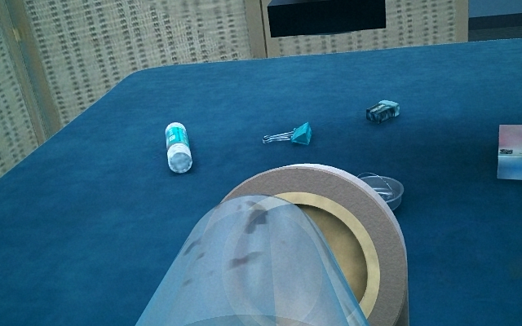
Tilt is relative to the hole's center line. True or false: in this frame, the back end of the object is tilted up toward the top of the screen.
False
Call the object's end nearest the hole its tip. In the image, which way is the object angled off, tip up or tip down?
Tip up
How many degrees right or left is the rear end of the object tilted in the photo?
14° right.
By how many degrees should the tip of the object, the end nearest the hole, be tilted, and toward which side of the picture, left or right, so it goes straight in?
14° to the right
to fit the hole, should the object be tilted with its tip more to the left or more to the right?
right
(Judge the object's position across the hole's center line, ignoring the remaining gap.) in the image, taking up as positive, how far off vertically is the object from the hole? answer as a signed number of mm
+10 mm
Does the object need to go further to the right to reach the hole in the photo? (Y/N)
Y
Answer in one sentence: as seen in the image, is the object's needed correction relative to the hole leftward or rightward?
Its needed correction is rightward.
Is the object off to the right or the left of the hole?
It's off to the left.
